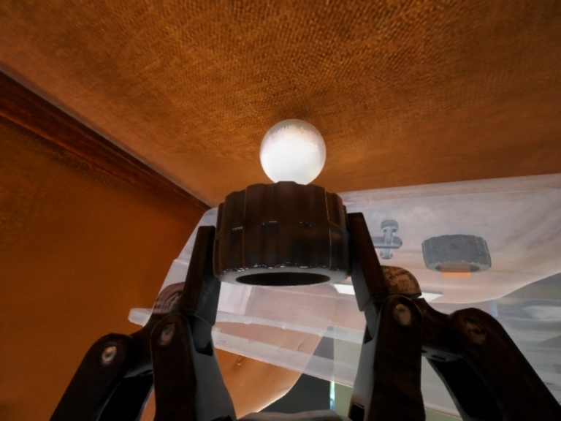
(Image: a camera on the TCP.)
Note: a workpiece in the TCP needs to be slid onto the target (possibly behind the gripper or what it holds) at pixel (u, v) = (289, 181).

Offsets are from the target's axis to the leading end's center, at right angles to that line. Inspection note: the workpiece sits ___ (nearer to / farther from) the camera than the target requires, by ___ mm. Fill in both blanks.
Farther from, 3 mm
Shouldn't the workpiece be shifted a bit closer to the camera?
Yes
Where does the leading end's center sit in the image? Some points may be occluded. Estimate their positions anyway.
(281, 214)
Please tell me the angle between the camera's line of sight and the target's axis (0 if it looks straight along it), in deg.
56.3°
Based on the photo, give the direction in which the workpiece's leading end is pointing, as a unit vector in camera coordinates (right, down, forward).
[-0.01, -0.90, 0.44]
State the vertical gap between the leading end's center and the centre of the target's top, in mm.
18 mm
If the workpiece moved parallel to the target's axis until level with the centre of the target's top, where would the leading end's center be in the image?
(285, 184)
